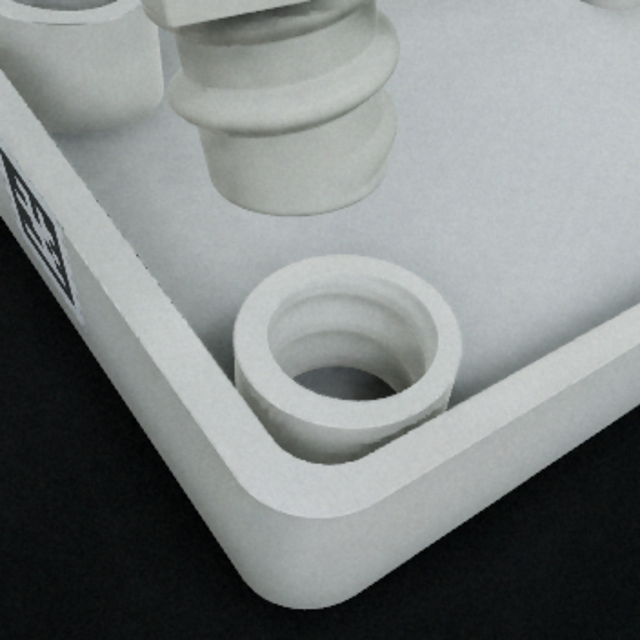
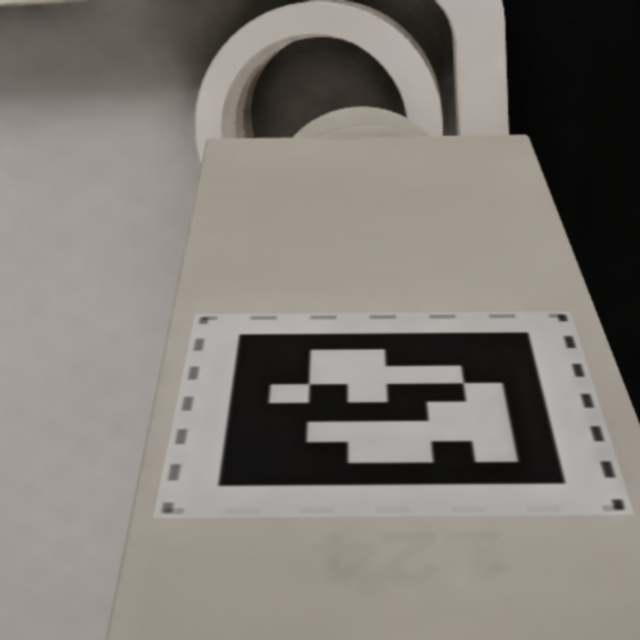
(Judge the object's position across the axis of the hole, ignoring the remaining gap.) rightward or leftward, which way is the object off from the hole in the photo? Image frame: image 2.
rightward
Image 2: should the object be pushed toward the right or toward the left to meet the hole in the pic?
toward the left
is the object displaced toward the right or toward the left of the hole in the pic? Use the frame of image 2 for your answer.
toward the right
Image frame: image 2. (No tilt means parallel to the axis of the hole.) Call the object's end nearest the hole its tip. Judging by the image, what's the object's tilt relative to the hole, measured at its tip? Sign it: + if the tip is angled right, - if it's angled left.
-4°
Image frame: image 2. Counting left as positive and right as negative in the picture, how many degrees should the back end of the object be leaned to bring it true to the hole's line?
4°
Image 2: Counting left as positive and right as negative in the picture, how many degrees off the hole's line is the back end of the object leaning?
-4°
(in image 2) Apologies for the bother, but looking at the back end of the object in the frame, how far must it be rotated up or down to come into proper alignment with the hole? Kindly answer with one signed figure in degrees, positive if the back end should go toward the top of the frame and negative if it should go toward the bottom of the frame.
+13°
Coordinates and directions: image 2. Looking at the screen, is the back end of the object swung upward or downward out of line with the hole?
downward
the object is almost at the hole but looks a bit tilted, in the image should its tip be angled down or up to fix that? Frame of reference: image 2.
its tip should be angled down.
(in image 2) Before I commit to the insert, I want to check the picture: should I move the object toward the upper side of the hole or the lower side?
Move it toward the upper side in the picture.
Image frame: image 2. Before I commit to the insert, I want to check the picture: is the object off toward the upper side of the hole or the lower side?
It's off toward the lower side in the picture.
